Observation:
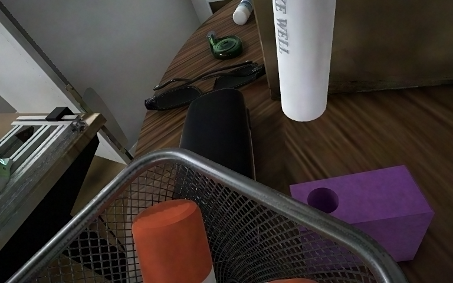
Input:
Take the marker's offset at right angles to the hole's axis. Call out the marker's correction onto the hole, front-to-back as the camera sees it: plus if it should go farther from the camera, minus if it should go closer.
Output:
+5.4 mm
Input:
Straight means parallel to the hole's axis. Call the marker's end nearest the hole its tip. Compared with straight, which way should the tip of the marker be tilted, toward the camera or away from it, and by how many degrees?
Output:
Toward the camera, 3°
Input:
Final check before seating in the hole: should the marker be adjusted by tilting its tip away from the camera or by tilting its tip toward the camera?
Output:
It should be adjusted by tilting its tip 3° toward the camera.
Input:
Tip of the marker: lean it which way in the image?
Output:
Right
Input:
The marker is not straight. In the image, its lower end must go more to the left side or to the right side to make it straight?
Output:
right
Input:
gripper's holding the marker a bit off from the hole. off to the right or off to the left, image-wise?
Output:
to the left
